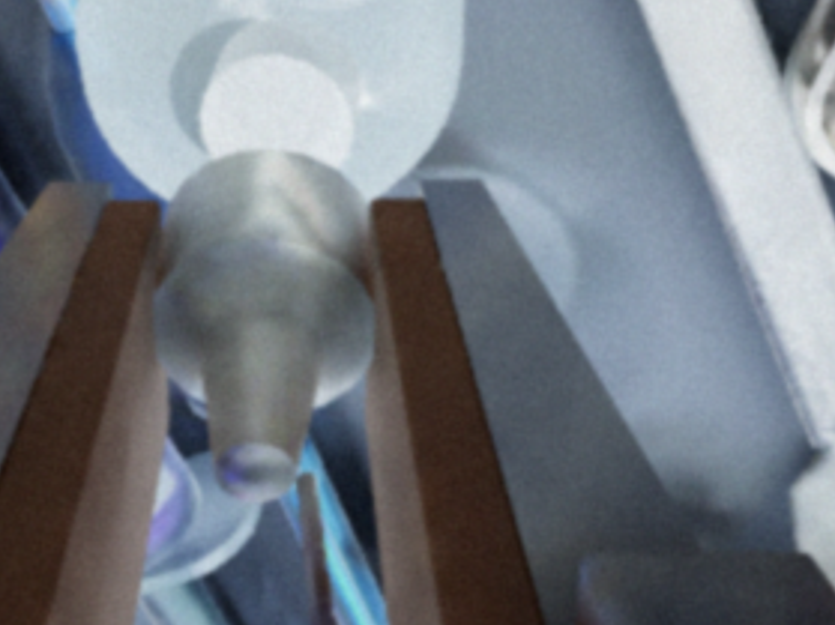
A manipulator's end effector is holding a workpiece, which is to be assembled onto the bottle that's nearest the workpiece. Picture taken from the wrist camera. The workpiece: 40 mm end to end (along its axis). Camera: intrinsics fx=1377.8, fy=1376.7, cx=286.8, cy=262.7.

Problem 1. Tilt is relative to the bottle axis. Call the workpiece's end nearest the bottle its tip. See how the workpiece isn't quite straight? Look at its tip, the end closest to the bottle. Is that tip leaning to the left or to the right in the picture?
Left
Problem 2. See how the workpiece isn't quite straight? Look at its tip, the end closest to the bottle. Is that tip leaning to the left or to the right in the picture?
Left
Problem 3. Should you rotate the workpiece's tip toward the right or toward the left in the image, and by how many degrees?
Toward the right, 6°
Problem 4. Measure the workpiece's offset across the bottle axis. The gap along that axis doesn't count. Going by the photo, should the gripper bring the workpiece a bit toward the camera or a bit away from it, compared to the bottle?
A bit toward the camera, 4.9 mm.
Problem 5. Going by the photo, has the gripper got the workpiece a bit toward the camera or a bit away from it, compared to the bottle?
A bit away from the camera, 4.9 mm.
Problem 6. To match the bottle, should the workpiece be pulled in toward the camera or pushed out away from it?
Pulled in
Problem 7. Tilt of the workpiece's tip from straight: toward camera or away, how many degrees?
Toward, 3°
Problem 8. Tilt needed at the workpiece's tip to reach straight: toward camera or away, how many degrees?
Away, 3°
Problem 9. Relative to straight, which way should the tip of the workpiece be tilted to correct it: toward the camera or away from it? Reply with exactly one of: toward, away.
away
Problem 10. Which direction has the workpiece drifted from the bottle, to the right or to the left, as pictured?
It has drifted to the right.
